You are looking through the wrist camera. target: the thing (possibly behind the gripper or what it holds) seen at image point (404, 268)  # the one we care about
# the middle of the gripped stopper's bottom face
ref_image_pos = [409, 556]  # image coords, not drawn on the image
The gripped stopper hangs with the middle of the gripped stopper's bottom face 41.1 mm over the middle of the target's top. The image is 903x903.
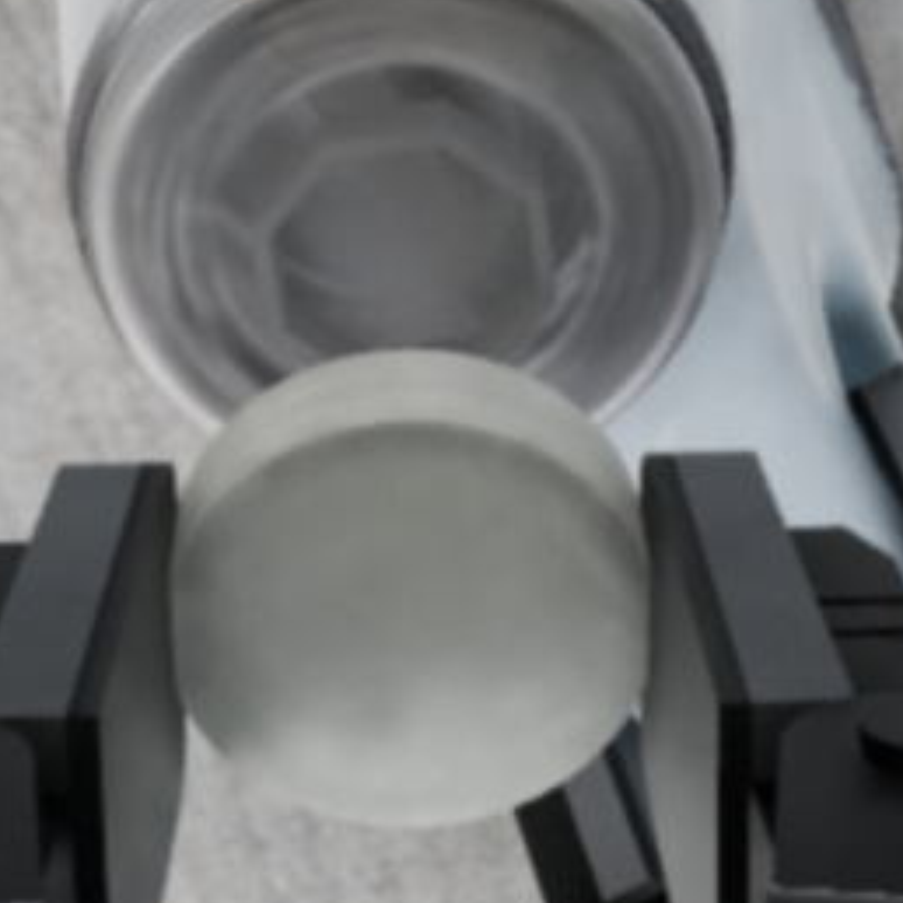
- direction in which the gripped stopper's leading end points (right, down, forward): [-0.02, -0.40, 0.92]
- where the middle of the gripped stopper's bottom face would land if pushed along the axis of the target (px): [399, 249]
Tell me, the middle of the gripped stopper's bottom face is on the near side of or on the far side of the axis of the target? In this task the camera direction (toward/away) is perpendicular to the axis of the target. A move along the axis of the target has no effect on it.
near side
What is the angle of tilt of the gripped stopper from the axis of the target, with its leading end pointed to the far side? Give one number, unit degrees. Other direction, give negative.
0
